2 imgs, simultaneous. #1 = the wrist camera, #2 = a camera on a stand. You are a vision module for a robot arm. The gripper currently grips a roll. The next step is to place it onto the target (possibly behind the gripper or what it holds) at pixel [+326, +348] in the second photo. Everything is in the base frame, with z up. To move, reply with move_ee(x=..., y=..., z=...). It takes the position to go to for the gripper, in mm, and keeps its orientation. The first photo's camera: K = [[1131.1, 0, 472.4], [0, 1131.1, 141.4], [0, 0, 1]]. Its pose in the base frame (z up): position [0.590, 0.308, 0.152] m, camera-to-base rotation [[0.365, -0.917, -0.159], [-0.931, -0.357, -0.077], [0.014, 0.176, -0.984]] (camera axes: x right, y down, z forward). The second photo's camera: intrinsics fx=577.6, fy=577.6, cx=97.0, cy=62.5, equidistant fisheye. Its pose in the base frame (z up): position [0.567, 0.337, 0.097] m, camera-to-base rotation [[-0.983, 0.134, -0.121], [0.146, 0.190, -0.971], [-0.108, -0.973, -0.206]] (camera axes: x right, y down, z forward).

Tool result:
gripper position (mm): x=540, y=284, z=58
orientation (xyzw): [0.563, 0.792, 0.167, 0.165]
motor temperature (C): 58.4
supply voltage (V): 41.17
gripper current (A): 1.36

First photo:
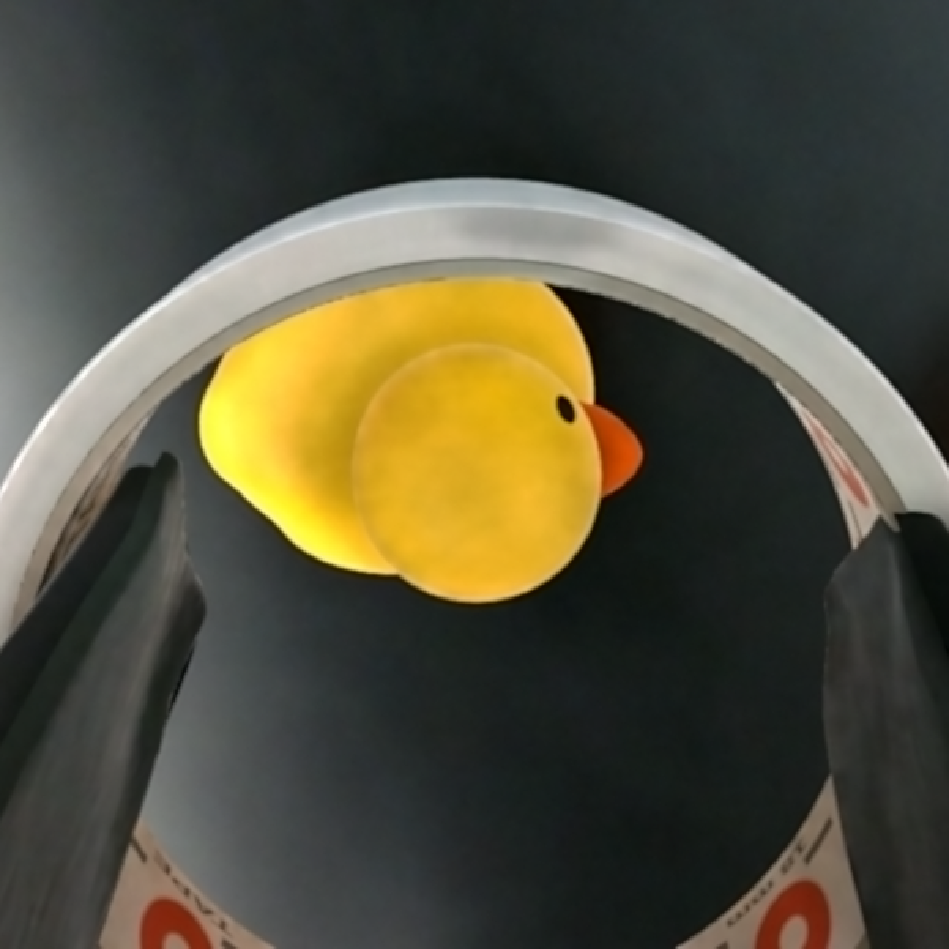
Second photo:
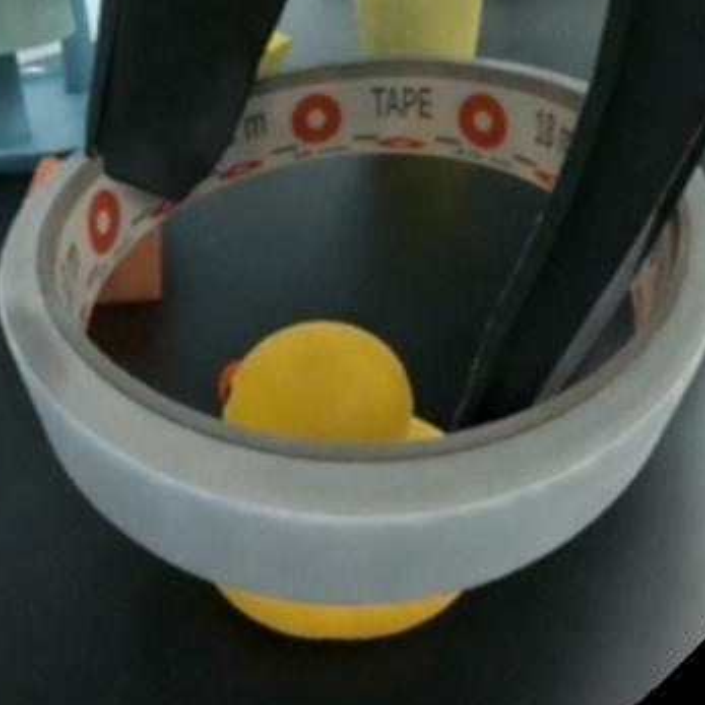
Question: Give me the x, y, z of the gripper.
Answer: x=540, y=284, z=58
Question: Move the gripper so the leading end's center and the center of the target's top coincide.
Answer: move_ee(x=547, y=287, z=51)
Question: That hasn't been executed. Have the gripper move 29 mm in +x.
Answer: move_ee(x=569, y=284, z=58)
